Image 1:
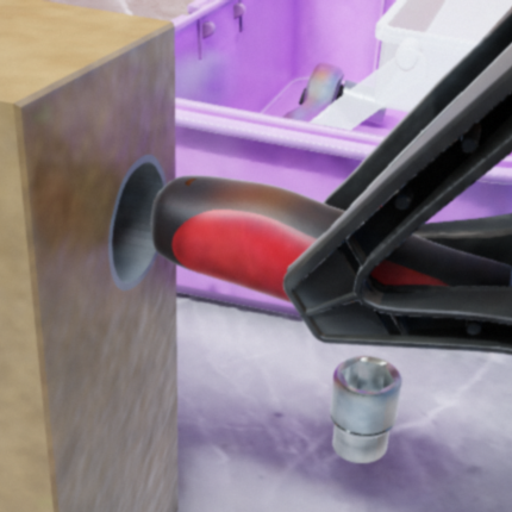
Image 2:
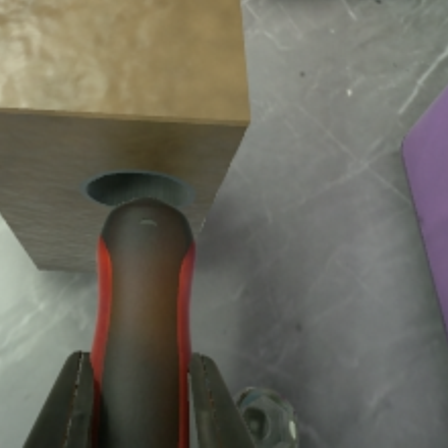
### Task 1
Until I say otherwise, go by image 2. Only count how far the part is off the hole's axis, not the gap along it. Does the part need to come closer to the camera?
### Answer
No.

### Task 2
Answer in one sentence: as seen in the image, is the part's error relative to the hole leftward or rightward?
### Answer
Its error is rightward.

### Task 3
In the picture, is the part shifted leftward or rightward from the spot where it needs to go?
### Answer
It's shifted rightward.

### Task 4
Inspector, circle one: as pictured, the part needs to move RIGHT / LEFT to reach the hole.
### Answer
Left

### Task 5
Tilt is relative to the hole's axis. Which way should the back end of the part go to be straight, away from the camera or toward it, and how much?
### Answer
Toward the camera, 6 degrees.

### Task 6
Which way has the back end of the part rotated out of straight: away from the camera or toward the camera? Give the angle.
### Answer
Away from the camera, 6°

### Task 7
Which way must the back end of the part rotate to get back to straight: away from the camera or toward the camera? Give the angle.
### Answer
Toward the camera, 6°
